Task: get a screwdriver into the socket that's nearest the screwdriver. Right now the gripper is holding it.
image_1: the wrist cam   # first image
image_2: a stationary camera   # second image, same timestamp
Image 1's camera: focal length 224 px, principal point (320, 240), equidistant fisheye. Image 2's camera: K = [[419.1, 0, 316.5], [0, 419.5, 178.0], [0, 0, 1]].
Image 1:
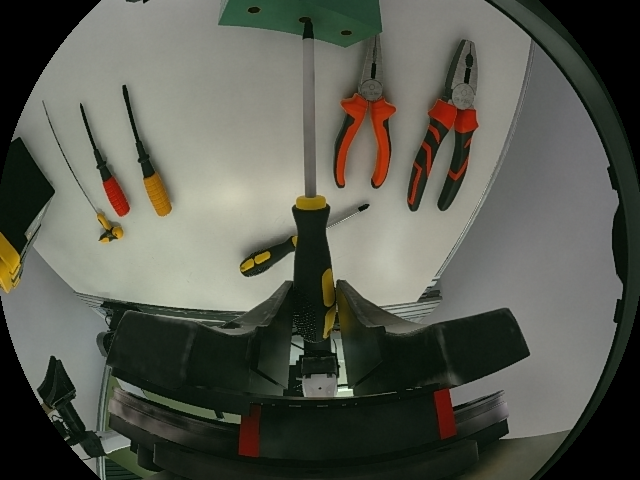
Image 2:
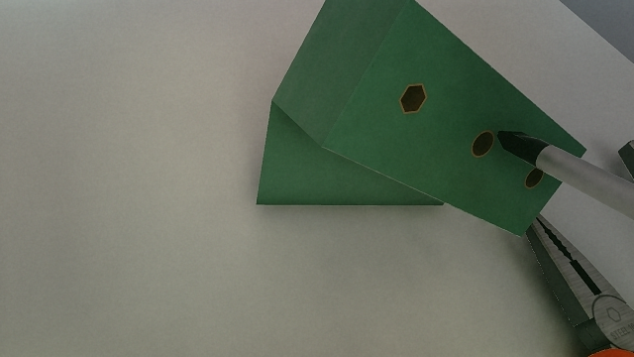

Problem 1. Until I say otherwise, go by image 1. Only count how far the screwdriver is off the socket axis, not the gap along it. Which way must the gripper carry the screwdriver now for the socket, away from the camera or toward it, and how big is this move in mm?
Away from the camera, 4.0 mm.
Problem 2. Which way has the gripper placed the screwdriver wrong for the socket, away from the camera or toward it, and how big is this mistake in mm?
Toward the camera, 4.0 mm.
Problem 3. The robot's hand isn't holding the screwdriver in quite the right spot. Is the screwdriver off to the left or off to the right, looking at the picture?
It's off to the right.
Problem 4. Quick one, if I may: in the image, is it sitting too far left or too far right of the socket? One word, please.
right
